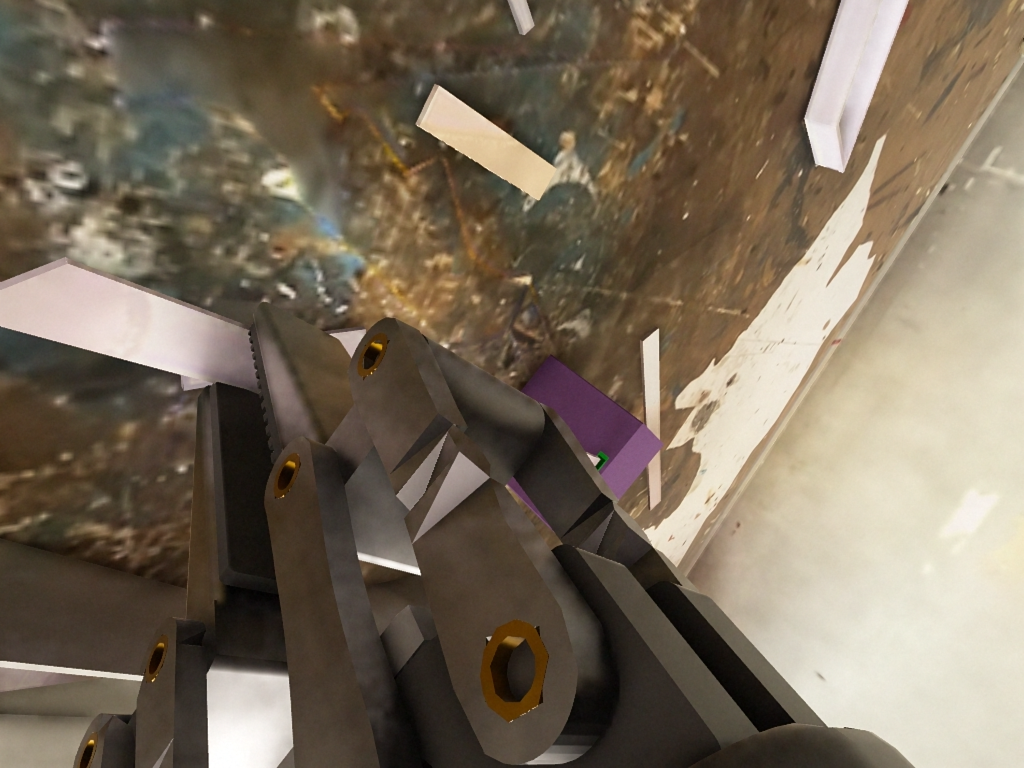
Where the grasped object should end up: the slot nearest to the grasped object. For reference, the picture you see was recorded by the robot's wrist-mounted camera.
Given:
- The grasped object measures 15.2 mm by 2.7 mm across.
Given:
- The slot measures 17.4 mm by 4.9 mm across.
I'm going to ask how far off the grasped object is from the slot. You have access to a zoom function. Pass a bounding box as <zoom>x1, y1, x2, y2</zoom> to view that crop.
<zoom>550, 420, 650, 520</zoom>
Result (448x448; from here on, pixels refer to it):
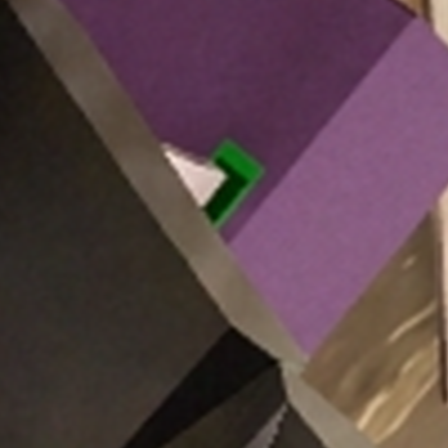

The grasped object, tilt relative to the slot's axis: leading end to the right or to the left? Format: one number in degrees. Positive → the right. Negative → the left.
4

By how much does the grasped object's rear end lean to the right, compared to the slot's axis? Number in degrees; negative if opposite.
-4

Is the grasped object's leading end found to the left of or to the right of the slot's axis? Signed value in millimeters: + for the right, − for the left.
-0.4

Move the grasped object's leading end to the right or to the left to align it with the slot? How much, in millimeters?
0.4 mm right

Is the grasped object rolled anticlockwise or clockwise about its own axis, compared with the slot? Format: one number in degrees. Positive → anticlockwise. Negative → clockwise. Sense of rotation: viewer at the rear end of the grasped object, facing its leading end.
-1

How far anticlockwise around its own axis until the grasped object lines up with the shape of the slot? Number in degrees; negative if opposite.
1
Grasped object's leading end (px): x=178, y=219
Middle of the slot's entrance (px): x=187, y=226
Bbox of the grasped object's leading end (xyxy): [130, 161, 226, 277]
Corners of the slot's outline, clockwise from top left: x=219, y=155, x=249, y=180, x=155, y=296, x=126, y=270
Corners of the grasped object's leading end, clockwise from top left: x=209, y=161, x=226, y=175, x=146, y=277, x=130, y=263
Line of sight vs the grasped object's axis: 25°
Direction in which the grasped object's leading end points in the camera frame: [0.52, 0.25, 0.82]
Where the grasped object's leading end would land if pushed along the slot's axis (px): x=184, y=223
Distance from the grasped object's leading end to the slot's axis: 0.5 mm
